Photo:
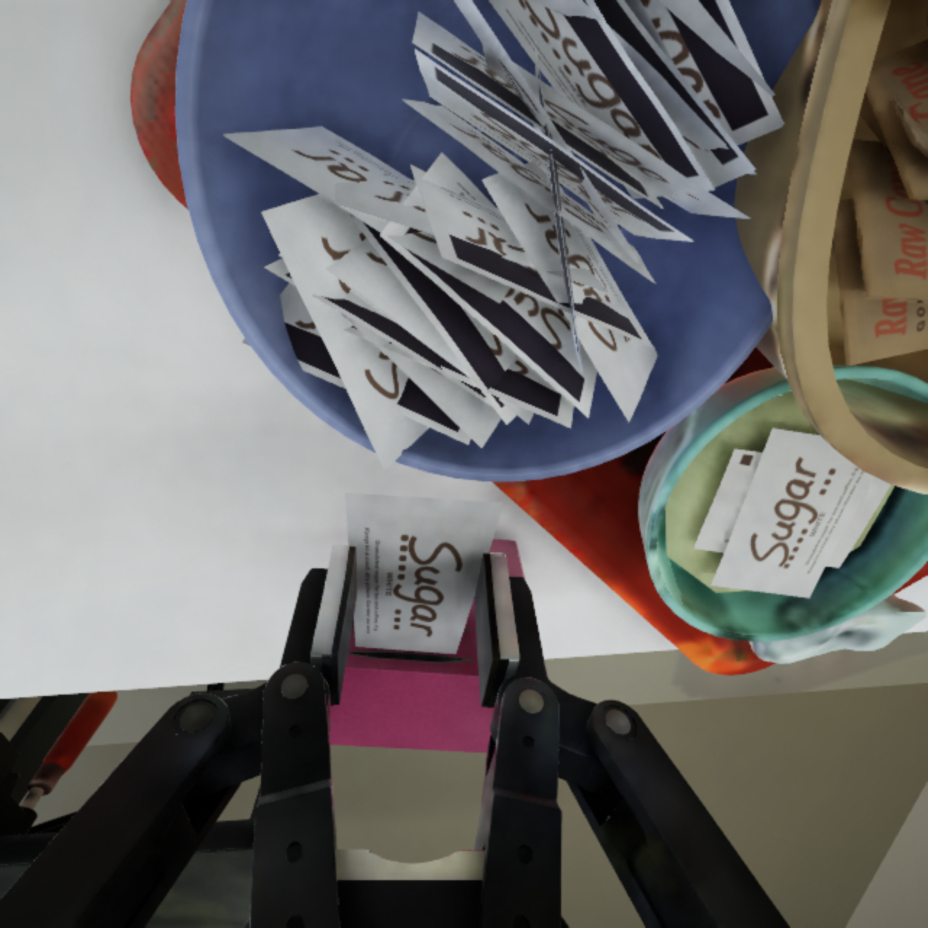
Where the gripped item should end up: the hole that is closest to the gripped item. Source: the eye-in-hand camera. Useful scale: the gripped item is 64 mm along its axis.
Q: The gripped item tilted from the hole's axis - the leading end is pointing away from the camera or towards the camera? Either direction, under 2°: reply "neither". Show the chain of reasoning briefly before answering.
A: If it were straight, the gripped item would be seen about 44° from end-on
It's seen about 36° from end-on
Its back end leans 44 - 36 = 8° towards the camera, so its leading end points away from the camera
So: Away
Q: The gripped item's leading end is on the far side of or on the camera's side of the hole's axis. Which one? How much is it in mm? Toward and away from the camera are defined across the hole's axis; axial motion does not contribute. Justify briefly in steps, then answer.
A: Leading end at x=406, y=650, hole at x=407, y=656
Gap along the axis ≈ 2.4 mm
Pushed straight in, it lands at x=405, y=655
Its miss has a component of 0.7 px away from the camera
Scale that way ≈ 2.32 px/mm
Offset = 0.7 / 2.32 = 0.3 mm
So: Far side, 0.3 mm
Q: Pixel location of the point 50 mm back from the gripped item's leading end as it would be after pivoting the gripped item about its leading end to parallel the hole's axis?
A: x=420, y=522
